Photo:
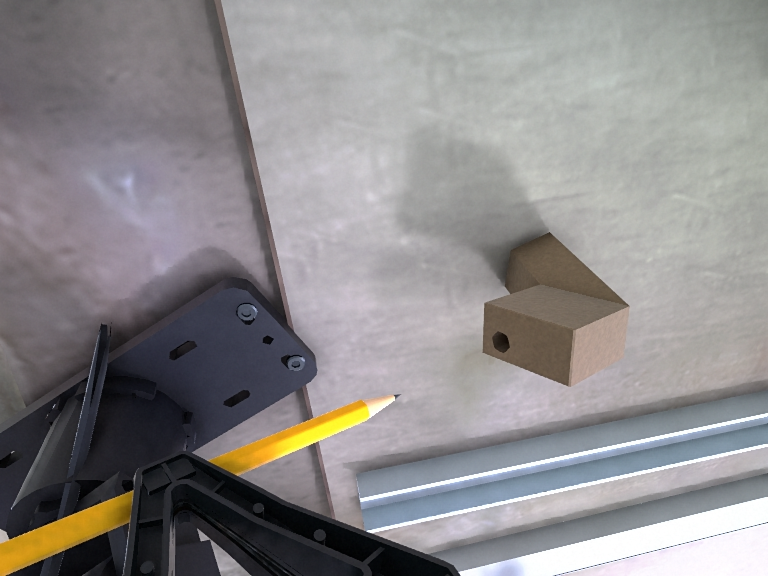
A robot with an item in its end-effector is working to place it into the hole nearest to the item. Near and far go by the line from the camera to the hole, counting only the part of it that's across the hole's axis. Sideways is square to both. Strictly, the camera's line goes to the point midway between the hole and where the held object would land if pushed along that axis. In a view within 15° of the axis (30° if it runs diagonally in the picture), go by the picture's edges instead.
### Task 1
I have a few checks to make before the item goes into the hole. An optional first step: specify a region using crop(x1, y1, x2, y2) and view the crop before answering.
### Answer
crop(320, 250, 570, 500)
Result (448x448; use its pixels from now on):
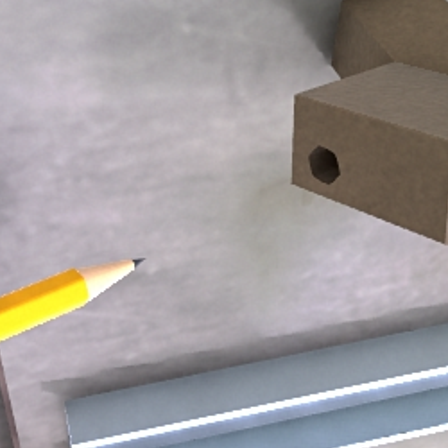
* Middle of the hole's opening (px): [323, 165]
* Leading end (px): [145, 258]
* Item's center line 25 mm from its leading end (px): [36, 303]
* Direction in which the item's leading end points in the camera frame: [0.80, -0.21, 0.57]
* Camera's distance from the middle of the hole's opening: 21.5 cm
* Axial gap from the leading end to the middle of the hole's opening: 51.4 mm
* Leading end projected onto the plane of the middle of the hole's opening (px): [317, 186]
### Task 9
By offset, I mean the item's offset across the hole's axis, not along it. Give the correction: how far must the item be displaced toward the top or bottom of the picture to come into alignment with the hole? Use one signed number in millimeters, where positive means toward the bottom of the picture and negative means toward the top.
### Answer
-3.7 mm
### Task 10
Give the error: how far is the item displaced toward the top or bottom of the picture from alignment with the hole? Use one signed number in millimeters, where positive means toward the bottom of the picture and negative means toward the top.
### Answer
+3.7 mm
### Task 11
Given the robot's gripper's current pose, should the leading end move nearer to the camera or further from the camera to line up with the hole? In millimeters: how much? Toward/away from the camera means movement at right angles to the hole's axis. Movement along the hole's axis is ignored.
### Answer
Nearer, 4.5 mm
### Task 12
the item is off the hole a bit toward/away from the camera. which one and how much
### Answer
away, 4.5 mm
